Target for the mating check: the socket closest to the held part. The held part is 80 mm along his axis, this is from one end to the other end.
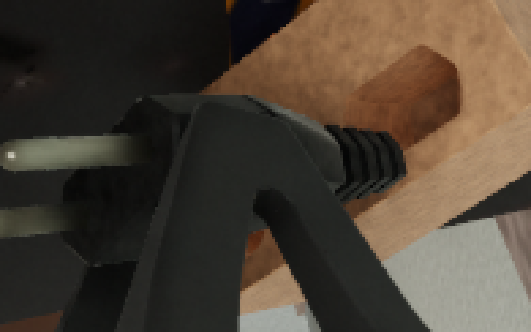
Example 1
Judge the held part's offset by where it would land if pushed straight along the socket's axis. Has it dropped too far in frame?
Yes
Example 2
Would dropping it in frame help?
No
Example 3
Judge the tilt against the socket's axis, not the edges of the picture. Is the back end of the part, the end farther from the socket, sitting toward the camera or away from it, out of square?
Away from it
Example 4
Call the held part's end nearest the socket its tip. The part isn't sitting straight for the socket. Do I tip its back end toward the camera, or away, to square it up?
Toward
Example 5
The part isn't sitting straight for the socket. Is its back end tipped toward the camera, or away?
Away
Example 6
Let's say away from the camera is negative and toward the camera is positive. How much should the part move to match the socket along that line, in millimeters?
+2.1 mm
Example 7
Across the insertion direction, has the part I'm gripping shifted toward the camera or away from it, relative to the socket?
It has shifted away from the camera.
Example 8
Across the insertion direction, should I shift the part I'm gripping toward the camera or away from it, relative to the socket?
I should shift it toward the camera.
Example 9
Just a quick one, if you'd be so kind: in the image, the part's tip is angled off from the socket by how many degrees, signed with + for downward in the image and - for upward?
-4°
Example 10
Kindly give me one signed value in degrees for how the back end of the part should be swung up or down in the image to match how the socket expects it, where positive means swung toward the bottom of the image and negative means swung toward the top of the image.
-4°
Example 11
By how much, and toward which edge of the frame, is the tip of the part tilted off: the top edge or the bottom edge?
4° toward the top edge
